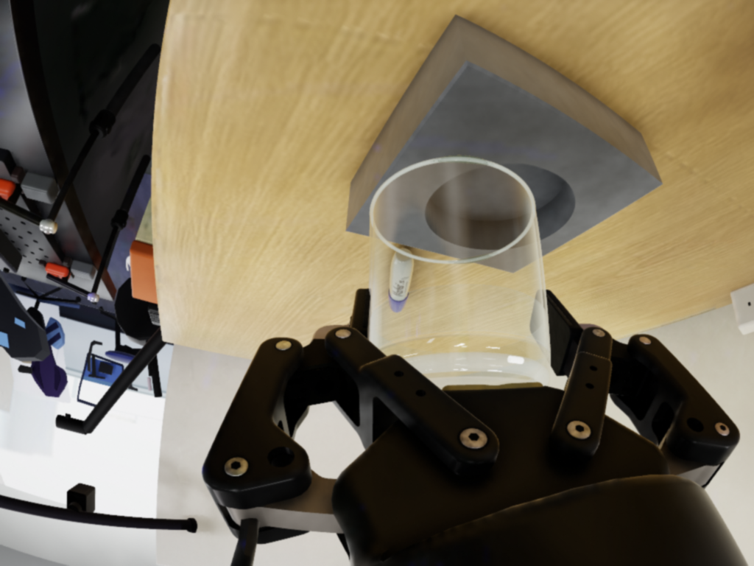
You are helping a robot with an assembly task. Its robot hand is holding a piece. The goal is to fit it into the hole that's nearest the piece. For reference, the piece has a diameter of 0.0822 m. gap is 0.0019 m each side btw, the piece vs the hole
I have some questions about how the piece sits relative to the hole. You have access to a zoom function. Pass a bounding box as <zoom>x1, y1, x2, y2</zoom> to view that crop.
<zoom>230, 10, 630, 410</zoom>
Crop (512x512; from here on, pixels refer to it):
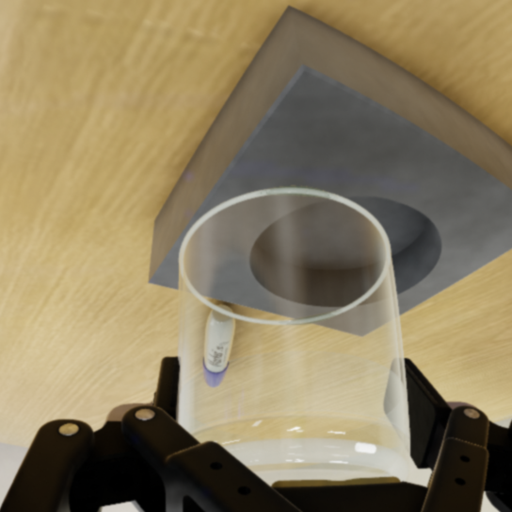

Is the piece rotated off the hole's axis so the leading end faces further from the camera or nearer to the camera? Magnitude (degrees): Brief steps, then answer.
If it were straight, the piece would be seen about 57° from end-on
It's seen about 51° from end-on
Its back end leans 57 - 51 = 6° nearer to the camera, so its leading end points further from the camera
Answer: 6 degrees further

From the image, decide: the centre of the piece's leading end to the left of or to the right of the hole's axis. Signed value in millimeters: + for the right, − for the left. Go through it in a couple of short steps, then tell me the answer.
Leading end at [286, 263], hole at [347, 261]
Gap along the axis ≈ 13.7 mm
Pushed straight in, it lands at [284, 235]
Its miss has a component of 60.1 px to the left
Scale that way ≈ 2.36 px/mm
Offset = 60.1 / 2.36 = 25.5 mm
Answer: -25.5

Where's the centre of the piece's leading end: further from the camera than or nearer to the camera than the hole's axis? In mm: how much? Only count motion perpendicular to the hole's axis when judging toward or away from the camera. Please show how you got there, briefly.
Leading end at [286, 263], hole at [347, 261]
Gap along the axis ≈ 13.7 mm
Pushed straight in, it lands at [284, 235]
Its miss has a component of 31.6 px nearer to the camera
Scale that way ≈ 1.35 px/mm
Offset = 31.6 / 1.35 = 23.4 mm
Answer: 23.4 mm nearer

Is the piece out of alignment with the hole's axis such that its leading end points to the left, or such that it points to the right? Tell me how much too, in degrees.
1 degree left

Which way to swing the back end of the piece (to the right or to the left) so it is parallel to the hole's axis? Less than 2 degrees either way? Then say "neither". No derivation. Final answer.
neither

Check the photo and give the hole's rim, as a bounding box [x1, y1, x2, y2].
[249, 196, 441, 306]

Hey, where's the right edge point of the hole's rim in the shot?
[442, 254]

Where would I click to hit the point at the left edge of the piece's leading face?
[183, 275]

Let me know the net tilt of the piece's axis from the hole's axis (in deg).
6

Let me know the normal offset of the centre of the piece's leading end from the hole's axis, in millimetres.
34.6
